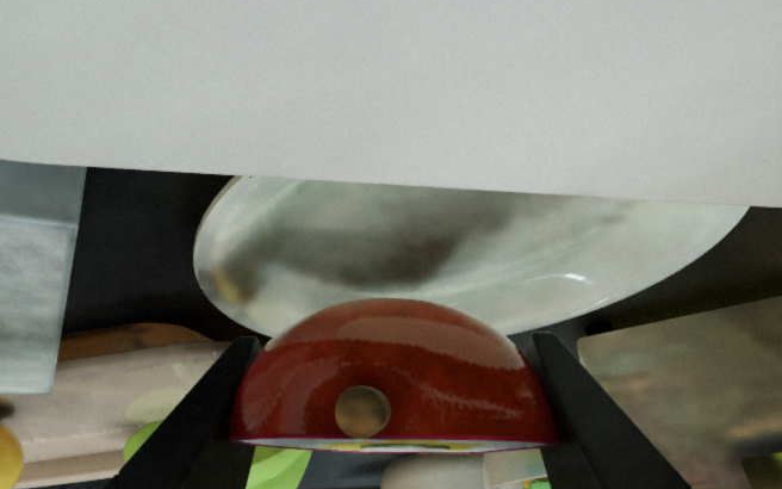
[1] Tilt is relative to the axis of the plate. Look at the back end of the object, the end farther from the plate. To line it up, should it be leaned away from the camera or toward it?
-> Toward it
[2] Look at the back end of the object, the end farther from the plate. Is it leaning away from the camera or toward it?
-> Away
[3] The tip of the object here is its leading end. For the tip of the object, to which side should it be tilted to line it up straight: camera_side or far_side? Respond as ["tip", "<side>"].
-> ["tip", "far_side"]
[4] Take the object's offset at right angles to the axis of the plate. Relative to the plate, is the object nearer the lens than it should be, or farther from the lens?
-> Farther
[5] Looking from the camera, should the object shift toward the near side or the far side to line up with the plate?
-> Near side
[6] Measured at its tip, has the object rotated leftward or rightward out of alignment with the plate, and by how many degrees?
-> Rightward, 8°
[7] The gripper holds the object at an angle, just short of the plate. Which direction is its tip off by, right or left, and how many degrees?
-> Right, 8 degrees
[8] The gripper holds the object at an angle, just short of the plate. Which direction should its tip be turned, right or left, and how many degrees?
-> Left, 8 degrees
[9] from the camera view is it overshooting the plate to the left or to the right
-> to the left
